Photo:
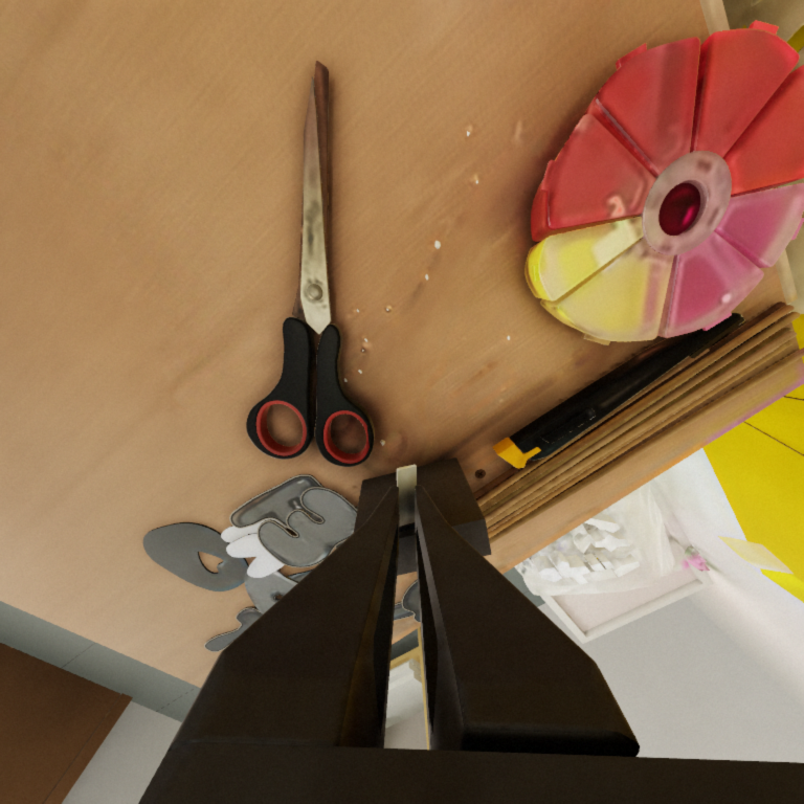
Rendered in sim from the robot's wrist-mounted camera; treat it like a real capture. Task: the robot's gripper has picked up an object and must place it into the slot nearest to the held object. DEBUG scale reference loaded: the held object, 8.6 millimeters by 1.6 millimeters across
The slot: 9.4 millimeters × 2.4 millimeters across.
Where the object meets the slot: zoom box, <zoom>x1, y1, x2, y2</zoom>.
<zoom>360, 440, 470, 550</zoom>
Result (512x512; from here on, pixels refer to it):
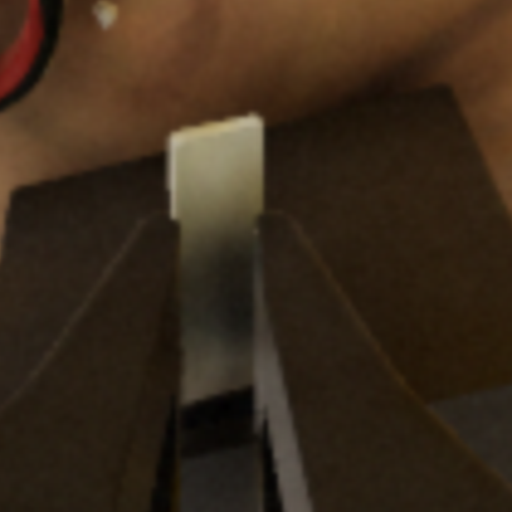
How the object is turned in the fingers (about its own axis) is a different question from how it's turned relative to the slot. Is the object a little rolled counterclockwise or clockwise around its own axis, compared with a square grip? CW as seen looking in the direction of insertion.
Counterclockwise
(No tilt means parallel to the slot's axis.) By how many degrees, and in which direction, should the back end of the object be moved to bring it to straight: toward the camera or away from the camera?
4.0°, away from the camera
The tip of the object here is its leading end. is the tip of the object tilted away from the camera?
yes
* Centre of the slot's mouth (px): [217, 411]
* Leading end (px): [218, 389]
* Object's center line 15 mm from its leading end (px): [216, 263]
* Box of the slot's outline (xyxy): [170, 390, 266, 433]
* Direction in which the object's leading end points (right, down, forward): [0.02, 0.93, 0.35]
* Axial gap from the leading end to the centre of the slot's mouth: 2.6 mm
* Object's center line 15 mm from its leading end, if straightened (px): [178, 266]
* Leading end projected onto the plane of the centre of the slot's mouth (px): [225, 409]
